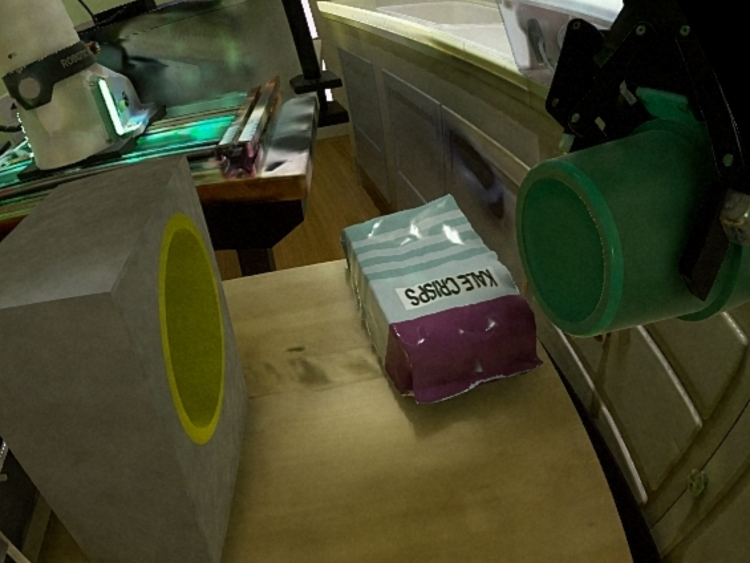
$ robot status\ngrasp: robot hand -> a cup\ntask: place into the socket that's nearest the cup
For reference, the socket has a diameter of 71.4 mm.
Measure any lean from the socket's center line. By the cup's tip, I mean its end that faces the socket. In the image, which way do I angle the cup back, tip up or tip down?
Tip up
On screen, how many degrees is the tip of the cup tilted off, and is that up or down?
9°, down
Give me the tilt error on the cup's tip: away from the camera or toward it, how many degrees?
Toward the camera, 9°
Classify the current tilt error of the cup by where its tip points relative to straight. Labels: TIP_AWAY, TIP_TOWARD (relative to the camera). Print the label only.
TIP_TOWARD
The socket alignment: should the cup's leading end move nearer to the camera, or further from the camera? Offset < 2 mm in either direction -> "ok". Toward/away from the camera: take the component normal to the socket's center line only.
Nearer
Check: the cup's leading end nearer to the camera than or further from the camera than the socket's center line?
Further
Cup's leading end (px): x=558, y=251
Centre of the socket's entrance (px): x=199, y=327
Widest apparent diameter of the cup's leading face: 179 px
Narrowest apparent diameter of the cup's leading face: 91 px
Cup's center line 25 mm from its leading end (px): x=600, y=240
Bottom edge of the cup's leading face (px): x=573, y=337
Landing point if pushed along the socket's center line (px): x=202, y=281
